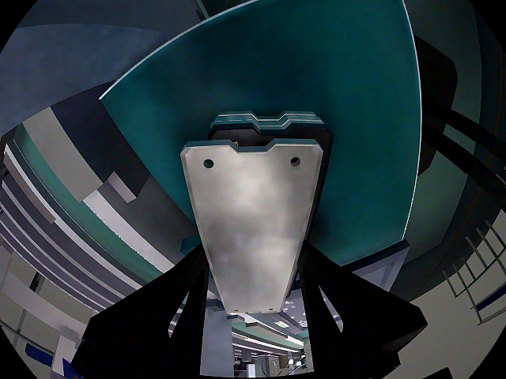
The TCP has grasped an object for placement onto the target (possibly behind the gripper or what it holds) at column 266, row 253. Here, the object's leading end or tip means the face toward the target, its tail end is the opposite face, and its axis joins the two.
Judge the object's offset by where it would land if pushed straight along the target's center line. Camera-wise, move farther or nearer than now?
Nearer
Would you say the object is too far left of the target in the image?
Yes
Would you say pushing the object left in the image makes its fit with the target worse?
Yes
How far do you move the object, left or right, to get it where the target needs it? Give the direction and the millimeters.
9.4 mm right
